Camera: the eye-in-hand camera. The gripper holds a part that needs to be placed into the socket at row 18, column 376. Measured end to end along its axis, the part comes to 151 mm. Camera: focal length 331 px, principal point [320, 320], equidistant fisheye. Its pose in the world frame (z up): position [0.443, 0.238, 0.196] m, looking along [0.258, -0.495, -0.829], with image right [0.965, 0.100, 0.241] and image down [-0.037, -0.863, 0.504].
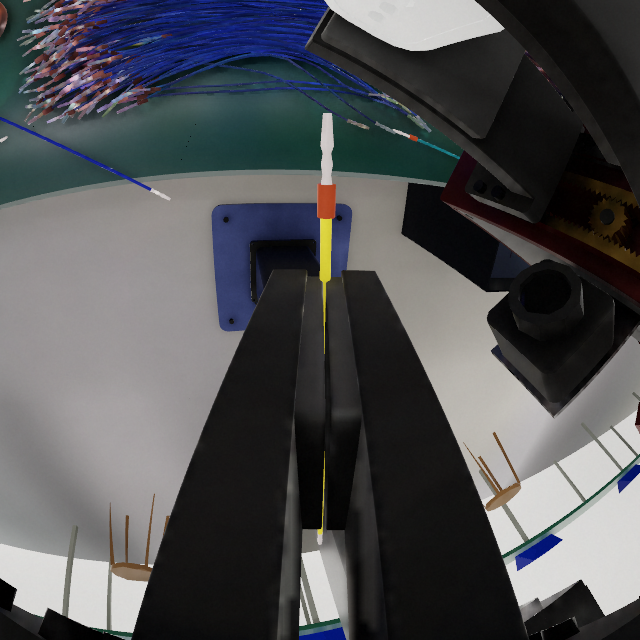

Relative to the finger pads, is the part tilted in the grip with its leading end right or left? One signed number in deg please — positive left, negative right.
0

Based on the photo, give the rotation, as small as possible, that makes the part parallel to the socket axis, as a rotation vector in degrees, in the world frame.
[1, 0, -26]

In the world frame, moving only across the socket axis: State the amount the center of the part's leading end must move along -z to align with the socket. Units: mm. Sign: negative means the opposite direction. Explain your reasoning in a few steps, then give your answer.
Move right ≈ -0.7 mm, along [0.92, -0.35, 0.20]
Move farther from the camera ≈ -6.9 mm, along [0.18, -0.07, -0.98]
z: -0.7 × 0.2 + -6.9 × -0.98 = 6.6 mm
Final answer: -6.6

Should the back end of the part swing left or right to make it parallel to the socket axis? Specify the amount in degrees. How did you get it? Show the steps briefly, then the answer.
Leading end at [327, 113]
50 mm back along its center line: [323, 368]
If it were straight, that would be at [218, 361]
The difference has a component of 102.8 px right
At about 4.78 px/mm, that's 102.8 / 4.78 = 21.5 mm
Its back end leans asin(21.5 / 50) = 25° that way, so its leading end points left
Final answer: 25 degrees left

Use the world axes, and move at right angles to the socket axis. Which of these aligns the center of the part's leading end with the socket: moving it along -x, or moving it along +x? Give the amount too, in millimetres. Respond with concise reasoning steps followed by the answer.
Move right ≈ -0.7 mm, along [0.92, -0.35, 0.20]
Move farther from the camera ≈ -6.9 mm, along [0.18, -0.07, -0.98]
x: -0.7 × 0.92 + -6.9 × 0.18 = -1.9 mm
Final answer: 1.9 mm -x

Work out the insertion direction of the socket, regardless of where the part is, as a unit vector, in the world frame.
[0.35, 0.94, 0.00]

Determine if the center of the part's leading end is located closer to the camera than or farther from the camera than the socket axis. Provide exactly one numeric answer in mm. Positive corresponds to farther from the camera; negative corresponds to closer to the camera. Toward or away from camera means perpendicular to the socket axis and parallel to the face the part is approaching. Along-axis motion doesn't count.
6.9

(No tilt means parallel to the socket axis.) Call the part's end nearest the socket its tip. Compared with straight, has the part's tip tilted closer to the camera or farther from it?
Closer to the camera.

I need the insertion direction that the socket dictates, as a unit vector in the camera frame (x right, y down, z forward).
[0.43, -0.82, -0.37]

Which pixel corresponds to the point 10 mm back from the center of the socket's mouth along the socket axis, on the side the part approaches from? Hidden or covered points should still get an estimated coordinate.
[346, 68]

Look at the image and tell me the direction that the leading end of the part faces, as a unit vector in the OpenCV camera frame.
[0.01, -0.86, -0.51]

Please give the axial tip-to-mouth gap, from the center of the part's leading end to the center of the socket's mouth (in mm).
16.2

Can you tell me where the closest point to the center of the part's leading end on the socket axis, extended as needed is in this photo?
[327, 103]

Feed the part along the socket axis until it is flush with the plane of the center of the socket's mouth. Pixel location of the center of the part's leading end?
[370, 35]
